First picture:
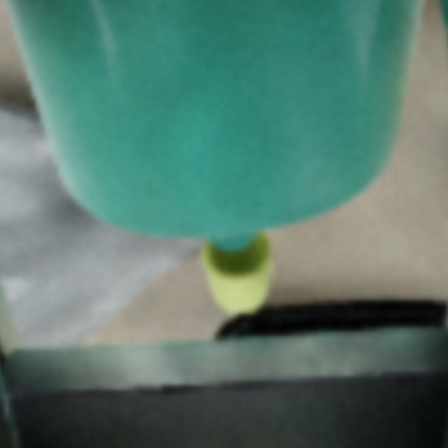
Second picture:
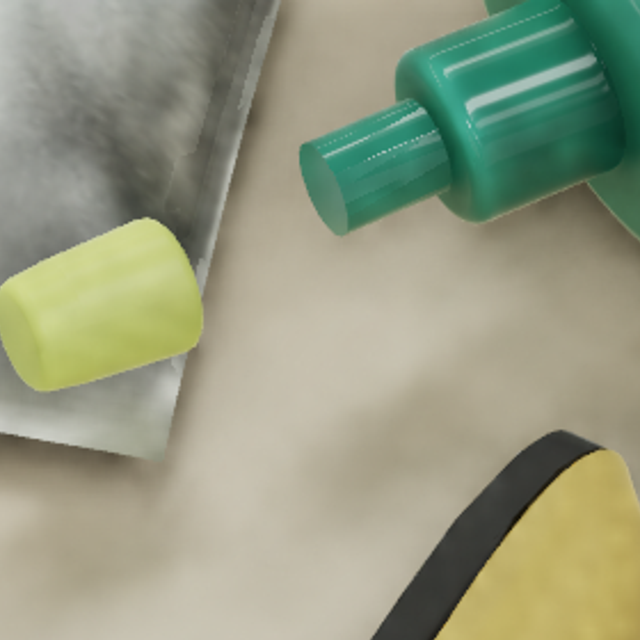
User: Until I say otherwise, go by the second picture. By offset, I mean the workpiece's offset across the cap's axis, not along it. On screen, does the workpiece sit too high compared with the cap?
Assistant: Yes
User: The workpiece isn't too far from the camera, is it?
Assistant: No, it isn't.
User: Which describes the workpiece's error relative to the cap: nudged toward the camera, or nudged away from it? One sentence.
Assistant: It's nudged toward the camera.
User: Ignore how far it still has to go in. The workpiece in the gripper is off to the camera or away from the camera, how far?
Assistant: To the camera, 2.8 mm.
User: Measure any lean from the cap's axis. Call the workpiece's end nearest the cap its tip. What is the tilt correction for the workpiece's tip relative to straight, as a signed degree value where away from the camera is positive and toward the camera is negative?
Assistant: -5°
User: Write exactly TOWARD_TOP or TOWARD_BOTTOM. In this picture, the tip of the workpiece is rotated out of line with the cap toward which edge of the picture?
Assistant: TOWARD_BOTTOM
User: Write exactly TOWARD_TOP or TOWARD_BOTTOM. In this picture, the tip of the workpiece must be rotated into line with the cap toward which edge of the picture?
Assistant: TOWARD_TOP
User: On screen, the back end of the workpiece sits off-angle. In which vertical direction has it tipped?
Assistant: Up
